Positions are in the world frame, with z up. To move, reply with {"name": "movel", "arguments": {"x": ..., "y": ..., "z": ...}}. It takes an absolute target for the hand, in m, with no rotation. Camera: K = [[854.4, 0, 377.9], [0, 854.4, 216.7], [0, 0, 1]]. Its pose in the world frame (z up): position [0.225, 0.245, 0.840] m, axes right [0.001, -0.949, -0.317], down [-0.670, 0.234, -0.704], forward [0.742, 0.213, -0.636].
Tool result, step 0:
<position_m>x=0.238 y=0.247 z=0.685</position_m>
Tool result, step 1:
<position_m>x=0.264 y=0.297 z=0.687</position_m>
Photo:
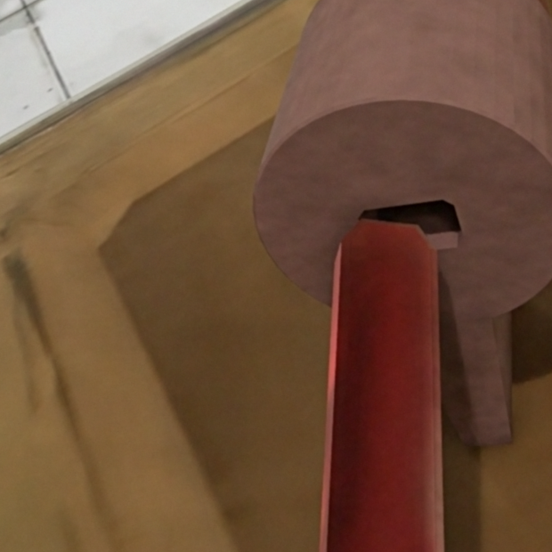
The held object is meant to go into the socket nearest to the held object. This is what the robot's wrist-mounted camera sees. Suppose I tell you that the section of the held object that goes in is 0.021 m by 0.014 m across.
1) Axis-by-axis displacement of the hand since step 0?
x=0.026 y=0.050 z=0.002

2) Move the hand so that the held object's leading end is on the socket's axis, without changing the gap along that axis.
{"name": "movel", "arguments": {"x": 0.263, "y": 0.292, "z": 0.685}}
